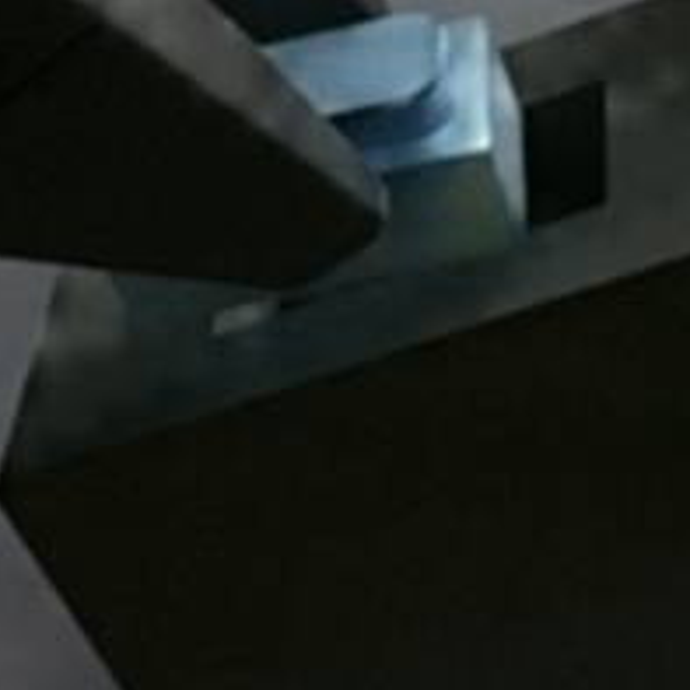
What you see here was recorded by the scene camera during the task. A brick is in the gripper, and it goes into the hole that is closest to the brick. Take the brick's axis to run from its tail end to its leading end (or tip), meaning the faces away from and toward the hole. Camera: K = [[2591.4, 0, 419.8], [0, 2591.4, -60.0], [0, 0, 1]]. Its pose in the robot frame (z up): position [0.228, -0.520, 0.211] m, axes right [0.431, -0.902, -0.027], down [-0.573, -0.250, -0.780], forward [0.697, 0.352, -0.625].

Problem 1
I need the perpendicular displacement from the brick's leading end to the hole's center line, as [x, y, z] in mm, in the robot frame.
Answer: [7.2, -1.5, 0.7]
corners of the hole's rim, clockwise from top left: (237, 206), (605, 77), (607, 203), (210, 337)
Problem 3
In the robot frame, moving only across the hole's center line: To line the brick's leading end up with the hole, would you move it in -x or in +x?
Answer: +x
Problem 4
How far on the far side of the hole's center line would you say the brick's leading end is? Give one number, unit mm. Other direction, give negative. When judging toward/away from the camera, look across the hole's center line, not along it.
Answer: -4.0
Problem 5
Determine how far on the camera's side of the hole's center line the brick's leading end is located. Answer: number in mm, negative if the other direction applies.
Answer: 4.0
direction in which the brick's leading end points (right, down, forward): [0.28, 0.77, 0.57]
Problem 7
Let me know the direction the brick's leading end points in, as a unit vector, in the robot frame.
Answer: [0.08, -0.24, -0.97]
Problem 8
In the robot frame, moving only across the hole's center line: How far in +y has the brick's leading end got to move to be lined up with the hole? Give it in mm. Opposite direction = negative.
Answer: -1.5
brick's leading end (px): (329, 217)
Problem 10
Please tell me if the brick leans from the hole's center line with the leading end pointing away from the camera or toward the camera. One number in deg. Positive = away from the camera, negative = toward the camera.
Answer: 11.0
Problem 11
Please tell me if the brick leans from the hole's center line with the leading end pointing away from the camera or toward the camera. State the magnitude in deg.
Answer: away, 11.0°
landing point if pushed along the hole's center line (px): (355, 264)
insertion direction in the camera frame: [0.41, 0.81, 0.41]
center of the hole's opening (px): (412, 205)
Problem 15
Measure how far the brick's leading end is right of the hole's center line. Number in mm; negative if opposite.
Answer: -6.2
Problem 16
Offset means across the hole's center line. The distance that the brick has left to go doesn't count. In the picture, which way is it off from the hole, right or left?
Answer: left
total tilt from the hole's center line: 12.0°
